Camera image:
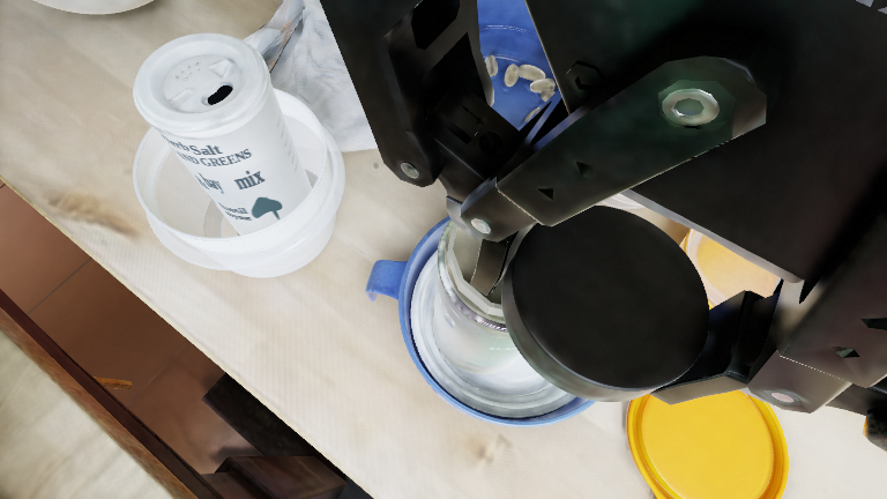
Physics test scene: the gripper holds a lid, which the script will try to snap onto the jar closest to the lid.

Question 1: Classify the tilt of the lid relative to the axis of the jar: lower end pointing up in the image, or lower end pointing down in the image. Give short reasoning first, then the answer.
Lower end at (592, 306)
10 mm back along its center line: (607, 291)
If it were straight, that would be at (606, 294)
The difference has a component of 3.3 px up in the image
At about 3.86 px/mm, that's 3.3 / 3.86 = 0.9 mm
Its upper end leans asin(0.9 / 10) = 5° that way, so its lower end points down in the image
Answer: Down
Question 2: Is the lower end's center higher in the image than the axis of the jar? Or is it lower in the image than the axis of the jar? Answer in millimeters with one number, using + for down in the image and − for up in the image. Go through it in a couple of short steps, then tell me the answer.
Lower end at (592, 306), jar at (518, 245)
Gap along the axis ≈ 12.4 mm
Pushed straight on, it lands at (578, 318)
Its miss has a component of 72.2 px down in the image
Scale that way ≈ 3.14 px/mm
Offset = 72.2 / 3.14 = 23.0 mm
Answer: 23.0
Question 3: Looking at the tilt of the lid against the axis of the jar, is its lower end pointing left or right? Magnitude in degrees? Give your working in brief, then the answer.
Lower end at (592, 306)
10 mm back along its center line: (607, 291)
If it were straight, that would be at (606, 294)
The difference has a component of 1.9 px right
At about 3.94 px/mm, that's 1.9 / 3.94 = 0.5 mm
Its upper end leans asin(0.5 / 10) = 3° that way, so its lower end points left
Answer: 3° left
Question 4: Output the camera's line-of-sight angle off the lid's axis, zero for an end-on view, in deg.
31
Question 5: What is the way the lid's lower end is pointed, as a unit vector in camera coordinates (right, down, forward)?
[-0.09, 0.47, 0.88]
